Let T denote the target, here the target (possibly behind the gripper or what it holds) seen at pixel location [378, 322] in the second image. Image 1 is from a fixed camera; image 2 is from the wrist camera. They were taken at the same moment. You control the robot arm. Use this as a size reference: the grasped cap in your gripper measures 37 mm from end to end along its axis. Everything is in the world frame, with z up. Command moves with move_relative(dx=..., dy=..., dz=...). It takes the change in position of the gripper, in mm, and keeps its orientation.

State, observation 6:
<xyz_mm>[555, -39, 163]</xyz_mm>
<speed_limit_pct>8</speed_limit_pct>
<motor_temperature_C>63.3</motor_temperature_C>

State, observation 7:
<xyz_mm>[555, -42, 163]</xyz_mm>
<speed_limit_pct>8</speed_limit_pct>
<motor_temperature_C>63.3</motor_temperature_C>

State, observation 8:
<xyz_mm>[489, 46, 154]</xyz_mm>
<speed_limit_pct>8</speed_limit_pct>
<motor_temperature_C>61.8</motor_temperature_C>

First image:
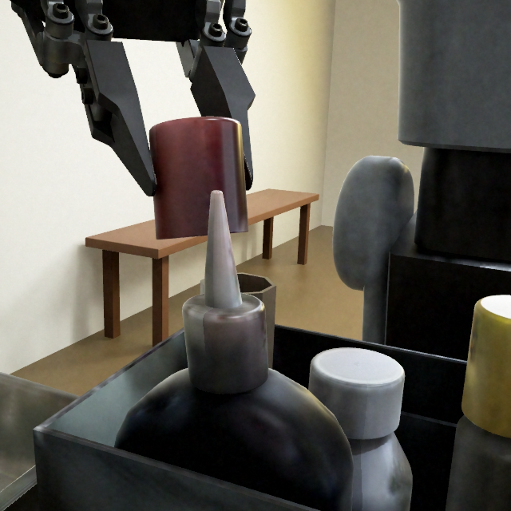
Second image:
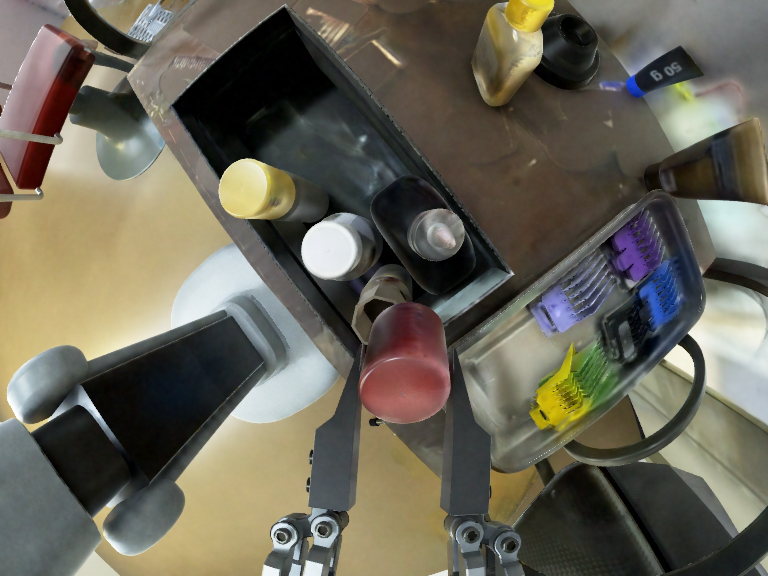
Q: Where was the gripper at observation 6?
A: [555, -39, 163]
